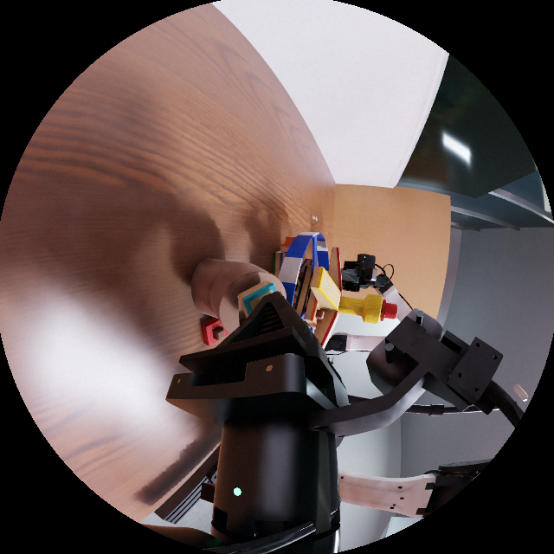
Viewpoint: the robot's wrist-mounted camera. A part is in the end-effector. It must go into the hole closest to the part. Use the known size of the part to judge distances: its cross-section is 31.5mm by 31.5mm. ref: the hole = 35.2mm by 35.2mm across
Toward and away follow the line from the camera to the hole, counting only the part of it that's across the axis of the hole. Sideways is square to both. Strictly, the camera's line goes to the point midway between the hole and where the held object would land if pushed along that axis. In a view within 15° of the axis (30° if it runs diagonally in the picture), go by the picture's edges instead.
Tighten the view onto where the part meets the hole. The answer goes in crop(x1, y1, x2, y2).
crop(190, 240, 290, 340)
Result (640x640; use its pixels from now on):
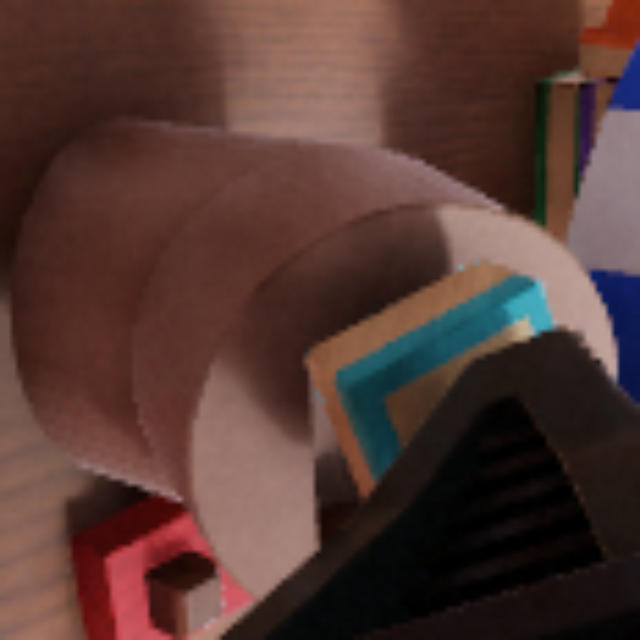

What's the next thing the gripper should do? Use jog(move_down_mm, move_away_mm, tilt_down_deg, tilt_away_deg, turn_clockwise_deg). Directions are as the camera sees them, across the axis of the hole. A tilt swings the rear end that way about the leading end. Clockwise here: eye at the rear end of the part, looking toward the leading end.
jog(5.5, 9.7, 5, 2, 18)

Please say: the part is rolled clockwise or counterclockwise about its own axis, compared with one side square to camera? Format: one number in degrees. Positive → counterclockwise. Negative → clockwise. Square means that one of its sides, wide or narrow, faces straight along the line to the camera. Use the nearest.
-31.6

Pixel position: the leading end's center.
x=427, y=392

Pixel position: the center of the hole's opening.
x=418, y=433

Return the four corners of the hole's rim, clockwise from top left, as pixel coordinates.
x=310, y=346, x=520, y=312, x=512, y=505, x=317, y=551

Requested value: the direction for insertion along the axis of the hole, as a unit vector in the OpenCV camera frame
[-0.51, -0.28, 0.81]

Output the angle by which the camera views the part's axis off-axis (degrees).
34.0

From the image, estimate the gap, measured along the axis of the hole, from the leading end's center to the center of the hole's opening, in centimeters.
0.82

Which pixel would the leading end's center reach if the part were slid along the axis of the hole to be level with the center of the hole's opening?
x=405, y=371

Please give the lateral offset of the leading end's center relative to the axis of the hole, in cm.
1.12
